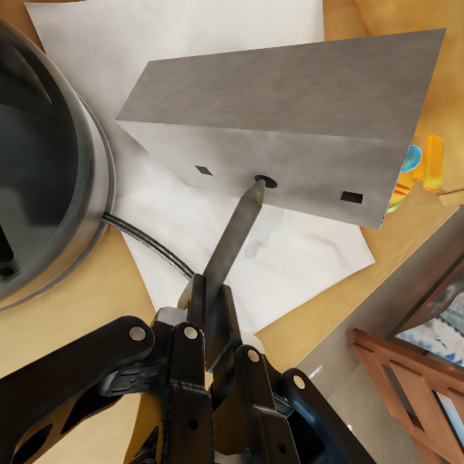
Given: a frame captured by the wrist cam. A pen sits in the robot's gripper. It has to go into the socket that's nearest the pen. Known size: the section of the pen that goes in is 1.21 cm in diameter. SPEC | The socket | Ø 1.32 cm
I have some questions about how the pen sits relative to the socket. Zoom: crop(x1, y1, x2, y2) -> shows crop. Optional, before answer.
crop(210, 120, 340, 250)
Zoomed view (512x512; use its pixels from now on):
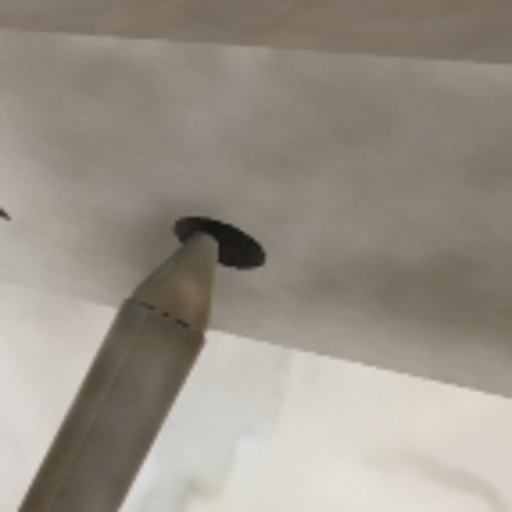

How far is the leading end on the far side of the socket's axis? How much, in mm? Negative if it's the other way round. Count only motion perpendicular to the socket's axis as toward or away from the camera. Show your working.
Leading end at (209, 234), socket at (219, 243)
Gap along the axis ≈ 1.5 mm
Pushed straight in, it lands at (213, 224)
Its miss has a component of 15.9 px closer to the camera
Scale that way ≈ 3.19 px/mm
Offset = 15.9 / 3.19 = 5.0 mm
=> -5.0

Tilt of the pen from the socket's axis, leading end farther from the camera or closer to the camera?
closer

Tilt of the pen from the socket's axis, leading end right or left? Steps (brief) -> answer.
Leading end at (209, 234)
30 mm back along its center line: (104, 440)
If it were straight, that would be at (120, 443)
The difference has a component of 17.2 px left
At about 7.85 px/mm, that's 17.2 / 7.85 = 2.2 mm
Its back end leans asin(2.2 / 30) = 4° that way, so its leading end points right
=> right

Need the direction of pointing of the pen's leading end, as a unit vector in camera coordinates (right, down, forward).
[0.45, -0.89, -0.07]

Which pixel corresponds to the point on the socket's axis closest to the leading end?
(215, 253)
